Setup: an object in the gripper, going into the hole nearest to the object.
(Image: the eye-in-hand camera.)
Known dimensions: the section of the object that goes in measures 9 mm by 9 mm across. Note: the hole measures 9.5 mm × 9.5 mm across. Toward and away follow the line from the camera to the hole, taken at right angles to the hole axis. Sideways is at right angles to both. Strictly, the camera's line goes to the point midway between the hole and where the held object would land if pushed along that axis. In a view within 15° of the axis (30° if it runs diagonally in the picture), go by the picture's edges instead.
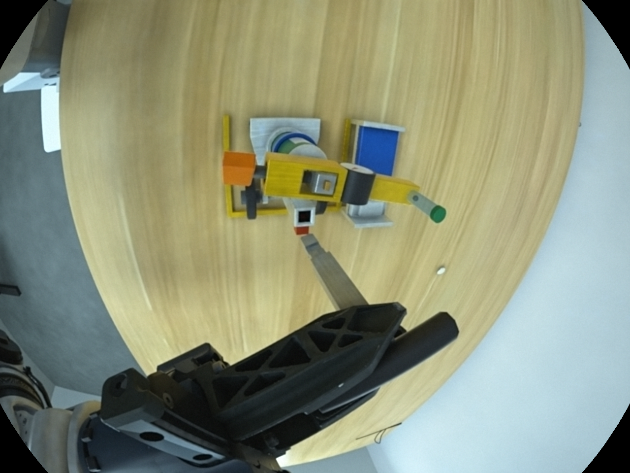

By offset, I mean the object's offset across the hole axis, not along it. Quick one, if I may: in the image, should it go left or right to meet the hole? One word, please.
right

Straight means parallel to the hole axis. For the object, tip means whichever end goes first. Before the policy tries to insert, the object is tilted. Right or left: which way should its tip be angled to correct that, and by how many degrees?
Right, 4 degrees

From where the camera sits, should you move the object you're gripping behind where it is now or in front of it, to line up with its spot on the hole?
In front

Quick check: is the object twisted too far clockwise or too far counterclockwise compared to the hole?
counterclockwise

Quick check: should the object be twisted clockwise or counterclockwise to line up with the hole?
clockwise

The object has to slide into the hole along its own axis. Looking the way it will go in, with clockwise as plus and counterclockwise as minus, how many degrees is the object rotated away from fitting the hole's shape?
-17°
